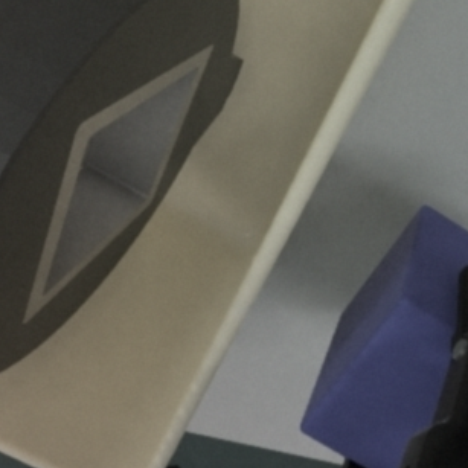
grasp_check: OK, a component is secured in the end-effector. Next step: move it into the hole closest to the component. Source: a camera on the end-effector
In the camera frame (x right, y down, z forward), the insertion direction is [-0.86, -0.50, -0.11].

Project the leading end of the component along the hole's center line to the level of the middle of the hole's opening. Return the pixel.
(123, 172)
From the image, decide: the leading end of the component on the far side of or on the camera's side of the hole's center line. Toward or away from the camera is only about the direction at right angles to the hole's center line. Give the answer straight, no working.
Camera's side
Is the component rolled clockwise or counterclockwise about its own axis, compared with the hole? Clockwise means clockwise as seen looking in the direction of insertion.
Clockwise
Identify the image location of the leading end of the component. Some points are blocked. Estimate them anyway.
(364, 308)
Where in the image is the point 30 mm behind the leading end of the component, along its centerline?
(442, 355)
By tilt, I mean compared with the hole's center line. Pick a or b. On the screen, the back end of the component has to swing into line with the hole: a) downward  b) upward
b
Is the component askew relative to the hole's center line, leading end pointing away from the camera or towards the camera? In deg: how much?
Away, 1°
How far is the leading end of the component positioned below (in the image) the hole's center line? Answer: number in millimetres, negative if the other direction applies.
-0.5
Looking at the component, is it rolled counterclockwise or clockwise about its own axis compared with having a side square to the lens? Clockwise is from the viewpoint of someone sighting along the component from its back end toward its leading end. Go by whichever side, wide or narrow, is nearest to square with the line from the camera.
Counterclockwise
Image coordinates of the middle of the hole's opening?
(124, 175)
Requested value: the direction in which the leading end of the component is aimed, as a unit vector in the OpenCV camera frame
[-0.84, -0.53, -0.09]
